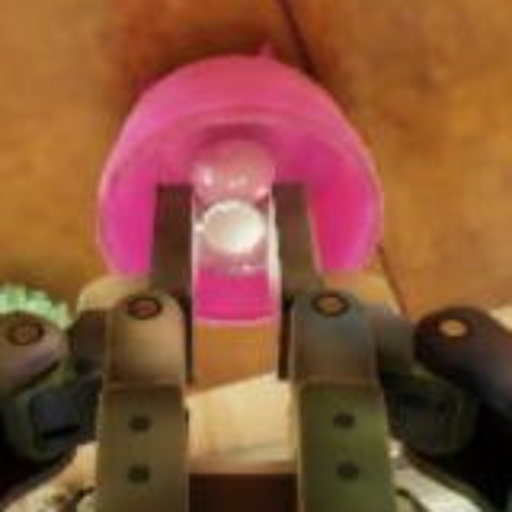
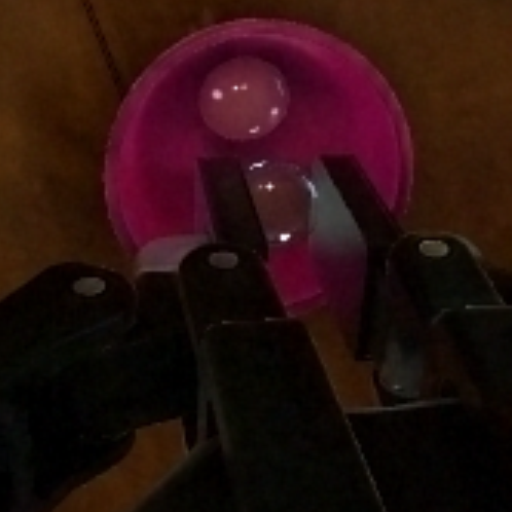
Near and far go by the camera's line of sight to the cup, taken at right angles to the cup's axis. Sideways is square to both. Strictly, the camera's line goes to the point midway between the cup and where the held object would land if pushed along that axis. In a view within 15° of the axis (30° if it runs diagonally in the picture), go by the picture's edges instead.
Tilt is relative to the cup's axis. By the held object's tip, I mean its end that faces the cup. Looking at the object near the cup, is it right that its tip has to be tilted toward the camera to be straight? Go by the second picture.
No
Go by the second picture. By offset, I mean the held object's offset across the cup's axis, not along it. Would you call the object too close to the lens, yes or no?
No
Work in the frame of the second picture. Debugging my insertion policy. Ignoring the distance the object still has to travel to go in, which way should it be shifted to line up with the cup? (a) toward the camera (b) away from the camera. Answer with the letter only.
a
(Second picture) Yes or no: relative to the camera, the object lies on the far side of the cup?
Yes
